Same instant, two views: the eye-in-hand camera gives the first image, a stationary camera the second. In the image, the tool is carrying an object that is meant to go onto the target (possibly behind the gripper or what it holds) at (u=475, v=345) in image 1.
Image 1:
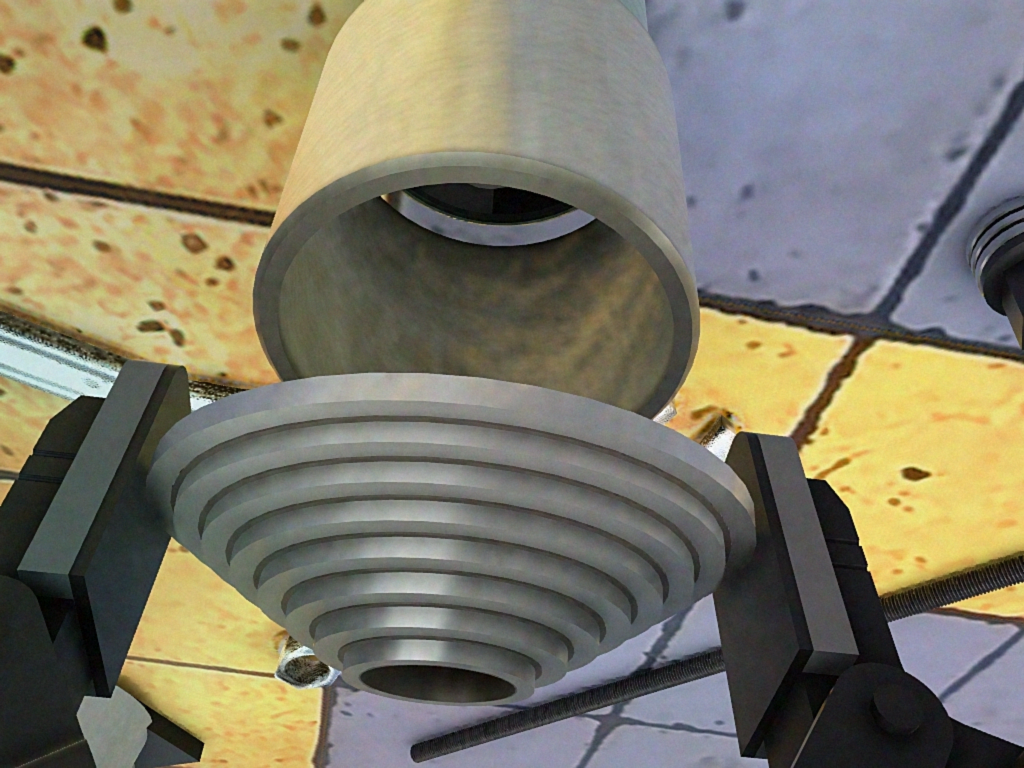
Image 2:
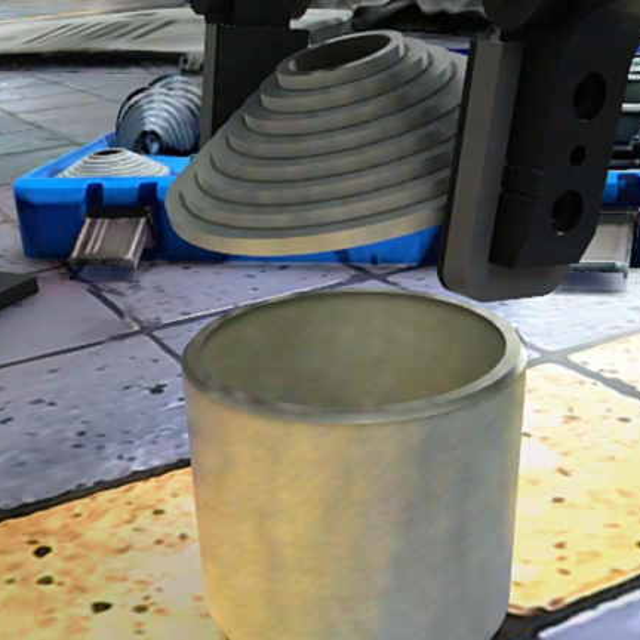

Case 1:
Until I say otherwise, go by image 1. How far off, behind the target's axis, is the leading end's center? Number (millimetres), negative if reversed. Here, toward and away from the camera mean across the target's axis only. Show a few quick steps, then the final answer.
Image 1: leading end at [454, 518], target at [475, 345]
Image 2: leading end at [360, 164], target at [349, 341]
Let g be the gap along the axis, d the offset away from image 1's camera, and s the offset to the right in image 1
s ≈ -0.6 mm
In image 1 it looks 22.5 mm out along the axis: 0.72 g + 0.7 d = 22.5
In image 2 it looks 33.3 mm out along the axis: 0.93 g - 0.23 d - 0.3 s = 33.3
Solving: g = 34.7 mm, d = -3.6 mm
So: -3.6

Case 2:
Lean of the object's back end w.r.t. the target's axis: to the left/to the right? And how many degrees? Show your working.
Leading end at [454, 518]
20 mm back along its center line: [438, 676]
If it were straight, that would be at [440, 663]
The difference has a component of 0.2 px to the left
At about 8.57 px/mm, that's 0.2 / 8.57 = 0.0 mm
Its back end leans asin(0.0 / 20) = 0° that way
So: 0 degrees

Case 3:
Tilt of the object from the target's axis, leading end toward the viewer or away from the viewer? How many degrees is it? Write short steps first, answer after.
If it were straight, the object would be seen about 56° from end-on
It's seen about 68° from end-on
Its back end leans 68 - 56 = 12° away from the viewer, so its leading end points toward the viewer
So: 12 degrees toward
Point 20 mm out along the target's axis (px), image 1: [466, 445]
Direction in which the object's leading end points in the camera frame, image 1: [0.06, -0.87, 0.50]
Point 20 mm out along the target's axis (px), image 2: [348, 245]
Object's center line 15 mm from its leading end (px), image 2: [345, 86]
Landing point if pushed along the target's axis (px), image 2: [361, 336]
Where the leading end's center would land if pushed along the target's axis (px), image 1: [473, 328]

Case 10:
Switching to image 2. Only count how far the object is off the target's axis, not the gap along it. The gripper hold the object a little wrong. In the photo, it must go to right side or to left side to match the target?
Left side
